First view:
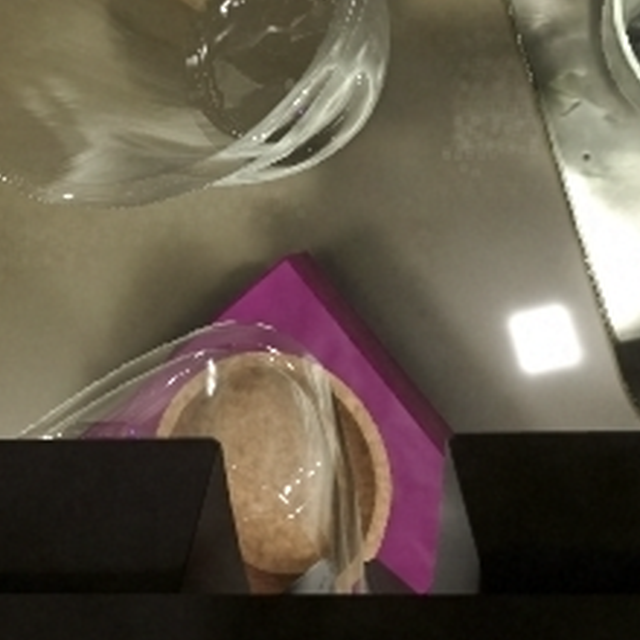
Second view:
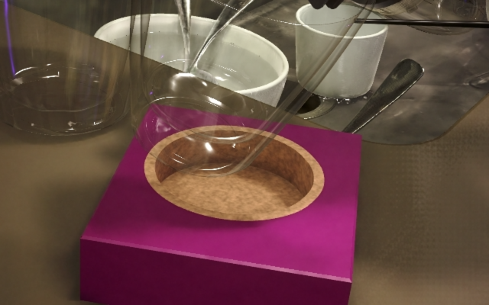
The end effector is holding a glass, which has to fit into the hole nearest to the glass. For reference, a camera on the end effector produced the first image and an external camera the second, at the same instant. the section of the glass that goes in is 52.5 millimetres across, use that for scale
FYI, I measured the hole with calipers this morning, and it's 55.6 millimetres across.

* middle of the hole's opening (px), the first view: (266, 480)
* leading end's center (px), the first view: (246, 404)
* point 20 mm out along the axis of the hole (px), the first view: (242, 507)
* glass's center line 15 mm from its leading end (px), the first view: (230, 437)
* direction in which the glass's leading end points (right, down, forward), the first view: [0.17, -0.17, 0.97]
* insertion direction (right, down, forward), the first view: [0.23, 0.12, 0.97]
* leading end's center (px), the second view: (192, 134)
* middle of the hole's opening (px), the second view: (234, 169)
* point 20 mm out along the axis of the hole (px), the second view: (239, 119)
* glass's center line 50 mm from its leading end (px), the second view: (236, 22)
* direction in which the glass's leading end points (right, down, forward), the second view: [-0.32, 0.71, 0.63]
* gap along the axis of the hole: 6 mm
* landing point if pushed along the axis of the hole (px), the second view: (191, 148)
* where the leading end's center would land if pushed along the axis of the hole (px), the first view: (252, 399)
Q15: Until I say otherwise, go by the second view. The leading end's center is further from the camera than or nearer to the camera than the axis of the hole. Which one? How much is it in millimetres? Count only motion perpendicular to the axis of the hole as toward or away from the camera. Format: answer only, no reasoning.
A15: further, 12 mm
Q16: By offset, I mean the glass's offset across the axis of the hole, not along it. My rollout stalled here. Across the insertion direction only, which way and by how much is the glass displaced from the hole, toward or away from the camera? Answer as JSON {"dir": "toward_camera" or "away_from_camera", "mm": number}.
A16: {"dir": "away_from_camera", "mm": 12}
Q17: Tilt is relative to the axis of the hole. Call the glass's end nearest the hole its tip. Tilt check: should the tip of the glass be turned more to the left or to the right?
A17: right
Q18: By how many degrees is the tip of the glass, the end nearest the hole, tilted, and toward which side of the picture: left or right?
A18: 13.5° to the left
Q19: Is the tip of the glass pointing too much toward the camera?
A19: No
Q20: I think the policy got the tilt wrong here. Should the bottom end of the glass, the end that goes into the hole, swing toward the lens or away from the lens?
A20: toward
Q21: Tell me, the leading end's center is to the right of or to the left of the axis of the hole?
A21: left
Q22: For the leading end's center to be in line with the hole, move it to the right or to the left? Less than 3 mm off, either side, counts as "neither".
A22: right
